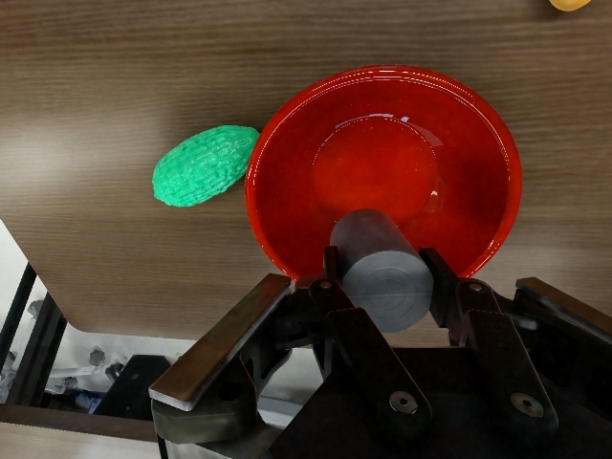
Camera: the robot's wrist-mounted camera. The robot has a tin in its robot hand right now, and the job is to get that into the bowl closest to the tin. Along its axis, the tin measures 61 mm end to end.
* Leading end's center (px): [364, 241]
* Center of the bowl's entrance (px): [373, 213]
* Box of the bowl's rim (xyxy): [253, 78, 511, 302]
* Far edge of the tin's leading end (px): [366, 272]
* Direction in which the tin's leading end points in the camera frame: [0.00, -0.36, 0.93]
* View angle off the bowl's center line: 30 degrees
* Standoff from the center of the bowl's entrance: 7.3 mm
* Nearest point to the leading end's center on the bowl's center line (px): [373, 219]
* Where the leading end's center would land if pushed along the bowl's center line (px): [364, 235]
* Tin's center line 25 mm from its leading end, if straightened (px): [364, 267]
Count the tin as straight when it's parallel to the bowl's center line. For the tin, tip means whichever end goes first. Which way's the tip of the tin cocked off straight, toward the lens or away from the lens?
Away
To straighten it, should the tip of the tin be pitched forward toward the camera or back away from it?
The tip should be pitched forward toward the camera.
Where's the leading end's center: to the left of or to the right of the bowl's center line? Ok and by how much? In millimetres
Left, 5.8 mm
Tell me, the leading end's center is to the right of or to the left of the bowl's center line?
Left
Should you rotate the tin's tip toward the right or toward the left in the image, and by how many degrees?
Toward the right, 9°
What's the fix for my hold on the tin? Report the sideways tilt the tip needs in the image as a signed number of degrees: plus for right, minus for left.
9°
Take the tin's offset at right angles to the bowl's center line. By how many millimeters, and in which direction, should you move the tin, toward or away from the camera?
15.7 mm toward the camera
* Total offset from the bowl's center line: 16.7 mm
